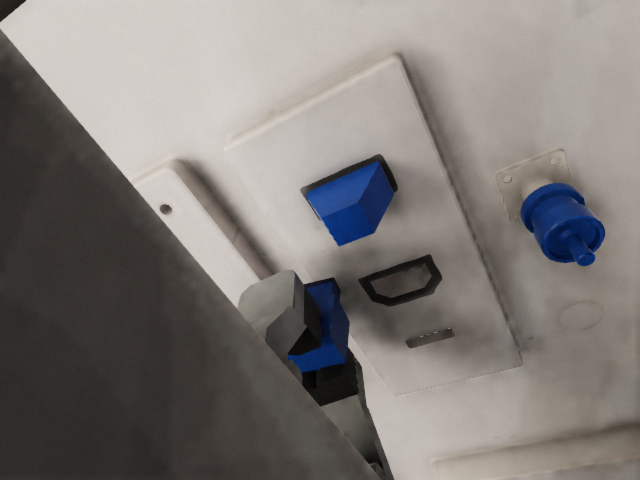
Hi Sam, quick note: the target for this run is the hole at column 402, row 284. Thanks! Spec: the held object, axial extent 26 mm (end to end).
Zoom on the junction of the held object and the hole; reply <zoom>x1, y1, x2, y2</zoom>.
<zoom>140, 160, 460, 480</zoom>
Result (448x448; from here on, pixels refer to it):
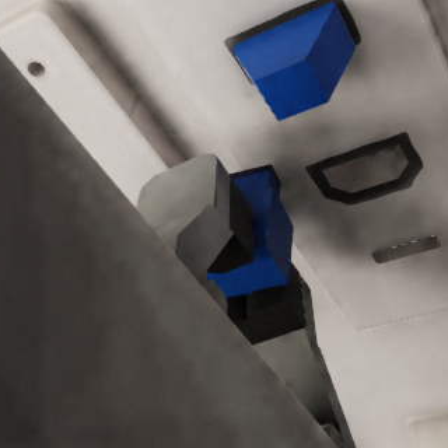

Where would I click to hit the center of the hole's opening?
(366, 173)

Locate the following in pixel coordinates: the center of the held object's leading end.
(244, 184)

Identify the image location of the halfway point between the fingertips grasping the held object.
(230, 227)

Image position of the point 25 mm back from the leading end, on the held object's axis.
(228, 271)

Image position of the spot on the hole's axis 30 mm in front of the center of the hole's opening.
(379, 283)

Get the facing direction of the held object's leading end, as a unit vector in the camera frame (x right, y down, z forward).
[0.12, -0.59, 0.80]

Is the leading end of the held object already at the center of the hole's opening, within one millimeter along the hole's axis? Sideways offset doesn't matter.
yes

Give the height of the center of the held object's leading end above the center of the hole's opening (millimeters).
1 mm

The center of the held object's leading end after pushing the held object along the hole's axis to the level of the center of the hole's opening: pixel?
(245, 182)

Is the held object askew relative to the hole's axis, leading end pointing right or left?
right

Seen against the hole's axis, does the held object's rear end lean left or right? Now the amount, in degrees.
left, 2 degrees

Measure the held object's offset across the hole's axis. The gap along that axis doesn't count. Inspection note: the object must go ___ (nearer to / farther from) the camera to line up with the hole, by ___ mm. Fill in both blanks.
Nearer to, 3 mm

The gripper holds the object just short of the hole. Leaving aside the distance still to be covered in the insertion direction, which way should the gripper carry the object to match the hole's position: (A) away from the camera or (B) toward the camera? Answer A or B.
B

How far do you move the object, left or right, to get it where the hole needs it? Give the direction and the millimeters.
28 mm right

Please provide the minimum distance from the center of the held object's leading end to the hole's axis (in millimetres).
28 mm
